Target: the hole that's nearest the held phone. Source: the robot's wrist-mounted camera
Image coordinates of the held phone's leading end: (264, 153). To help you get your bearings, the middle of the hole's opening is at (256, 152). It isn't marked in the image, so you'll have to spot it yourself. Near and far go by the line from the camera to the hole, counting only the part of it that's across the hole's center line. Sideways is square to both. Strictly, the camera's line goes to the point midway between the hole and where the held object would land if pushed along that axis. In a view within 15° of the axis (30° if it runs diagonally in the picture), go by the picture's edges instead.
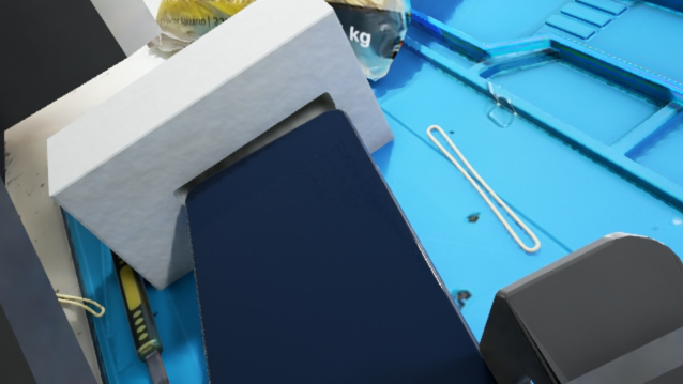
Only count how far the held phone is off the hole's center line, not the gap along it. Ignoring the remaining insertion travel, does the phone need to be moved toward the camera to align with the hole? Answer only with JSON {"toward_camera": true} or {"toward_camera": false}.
{"toward_camera": false}
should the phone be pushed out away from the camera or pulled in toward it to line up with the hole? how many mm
pushed out away from the camera, 5.4 mm
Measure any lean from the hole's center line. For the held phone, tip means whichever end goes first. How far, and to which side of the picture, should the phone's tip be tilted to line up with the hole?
7° to the left
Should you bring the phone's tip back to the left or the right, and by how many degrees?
The left, 7°
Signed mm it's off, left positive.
-2.7 mm
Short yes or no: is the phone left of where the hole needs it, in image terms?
No
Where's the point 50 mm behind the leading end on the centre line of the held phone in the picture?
(292, 238)
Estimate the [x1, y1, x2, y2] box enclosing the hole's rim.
[173, 96, 335, 205]
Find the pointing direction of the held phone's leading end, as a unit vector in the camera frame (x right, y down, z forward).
[-0.21, -0.59, 0.78]
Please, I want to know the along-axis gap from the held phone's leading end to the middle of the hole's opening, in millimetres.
10.1 mm
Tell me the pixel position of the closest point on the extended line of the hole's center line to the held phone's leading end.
(263, 165)
